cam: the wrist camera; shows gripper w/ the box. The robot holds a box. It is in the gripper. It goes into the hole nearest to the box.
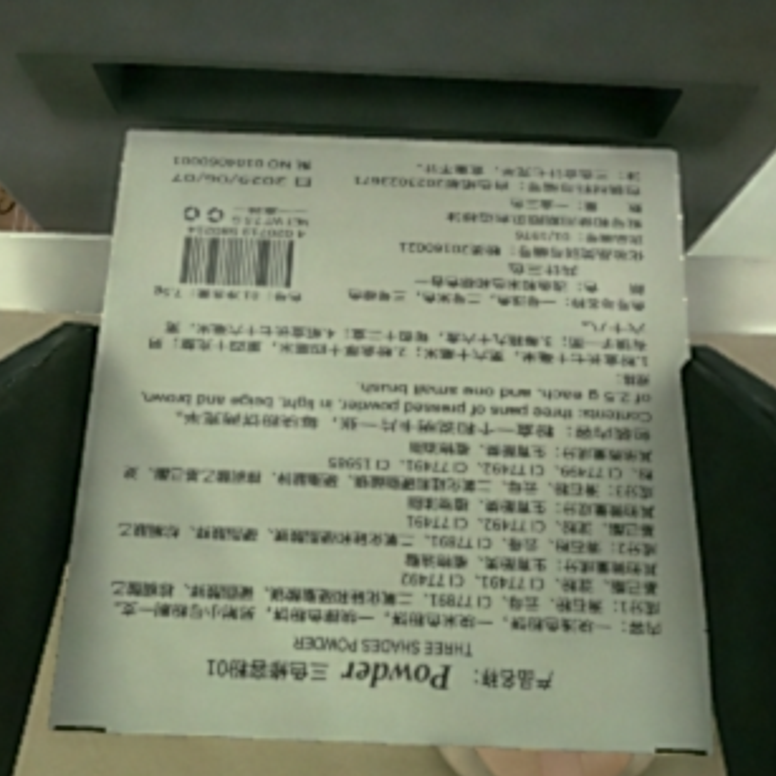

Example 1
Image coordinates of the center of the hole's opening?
(386, 101)
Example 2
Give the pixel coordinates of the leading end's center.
(401, 160)
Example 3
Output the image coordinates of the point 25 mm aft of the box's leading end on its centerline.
(395, 325)
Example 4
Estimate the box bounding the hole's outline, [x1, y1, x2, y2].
[89, 61, 685, 138]
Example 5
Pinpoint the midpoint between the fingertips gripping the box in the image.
(395, 316)
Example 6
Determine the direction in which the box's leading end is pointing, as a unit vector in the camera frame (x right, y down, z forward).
[0.04, -0.94, 0.35]
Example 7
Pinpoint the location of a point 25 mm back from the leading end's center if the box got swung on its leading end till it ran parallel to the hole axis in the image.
(393, 326)
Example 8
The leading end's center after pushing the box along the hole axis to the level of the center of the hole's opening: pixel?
(402, 135)
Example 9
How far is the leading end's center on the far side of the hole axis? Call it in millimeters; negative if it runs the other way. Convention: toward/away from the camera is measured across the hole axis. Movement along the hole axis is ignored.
11
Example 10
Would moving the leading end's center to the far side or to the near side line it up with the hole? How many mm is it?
11 mm to the near side
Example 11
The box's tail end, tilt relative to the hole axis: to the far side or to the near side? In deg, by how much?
1.7° to the near side
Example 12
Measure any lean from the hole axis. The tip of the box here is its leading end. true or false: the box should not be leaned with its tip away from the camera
true
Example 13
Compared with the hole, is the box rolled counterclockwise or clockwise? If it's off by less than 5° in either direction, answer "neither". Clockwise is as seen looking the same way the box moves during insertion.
neither
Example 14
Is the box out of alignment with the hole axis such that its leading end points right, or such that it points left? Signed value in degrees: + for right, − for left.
-0.4
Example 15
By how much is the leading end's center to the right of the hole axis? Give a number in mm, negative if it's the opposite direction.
2
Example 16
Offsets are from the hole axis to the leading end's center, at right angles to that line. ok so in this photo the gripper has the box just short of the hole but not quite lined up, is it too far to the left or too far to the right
too far to the right
